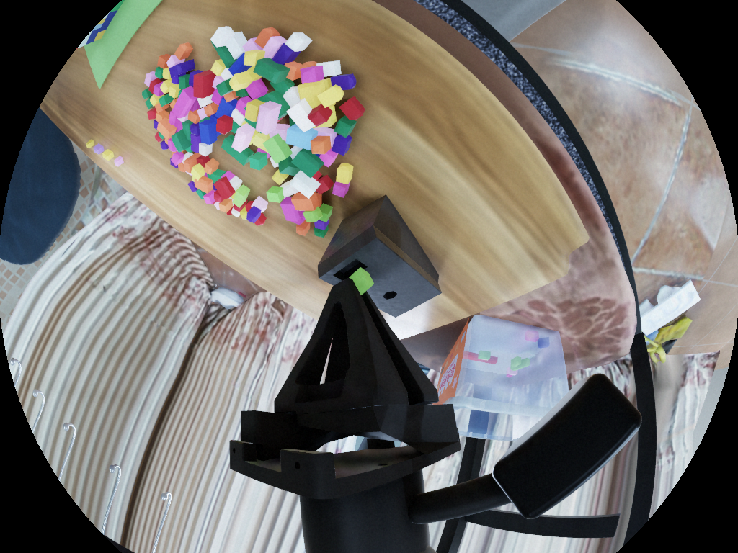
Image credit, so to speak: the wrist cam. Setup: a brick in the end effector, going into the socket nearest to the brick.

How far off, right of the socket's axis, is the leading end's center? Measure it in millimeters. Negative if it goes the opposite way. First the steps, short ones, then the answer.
Leading end at (354, 279), socket at (350, 271)
Gap along the axis ≈ 6.8 mm
Pushed straight in, it lands at (353, 270)
Its miss has a component of 3.3 px right
Scale that way ≈ 1.65 px/mm
Offset = 3.3 / 1.65 = 2.0 mm
Answer: +2.0
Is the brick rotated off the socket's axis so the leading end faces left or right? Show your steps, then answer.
Leading end at (354, 279)
10 mm back along its center line: (359, 290)
If it were straight, that would be at (357, 293)
The difference has a component of 2.7 px right
At about 1.77 px/mm, that's 2.7 / 1.77 = 1.5 mm
Its rear end leans asin(1.5 / 10) = 9° that way, so its leading end points left
Answer: left
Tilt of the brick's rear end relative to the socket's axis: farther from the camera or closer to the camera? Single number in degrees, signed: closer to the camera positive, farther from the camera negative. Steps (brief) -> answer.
Leading end at (354, 279)
10 mm back along its center line: (359, 290)
If it were straight, that would be at (357, 293)
The difference has a component of 1.7 px closer to the camera
At about 0.99 px/mm, that's 1.7 / 0.99 = 1.7 mm
Its rear end leans asin(1.7 / 10) = 10° that way, so its leading end points farther from the camera
Answer: +10
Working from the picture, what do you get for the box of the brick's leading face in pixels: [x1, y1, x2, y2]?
[340, 267, 369, 290]
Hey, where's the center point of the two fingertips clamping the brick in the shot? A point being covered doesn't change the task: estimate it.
(347, 285)
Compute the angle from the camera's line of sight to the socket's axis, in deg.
51
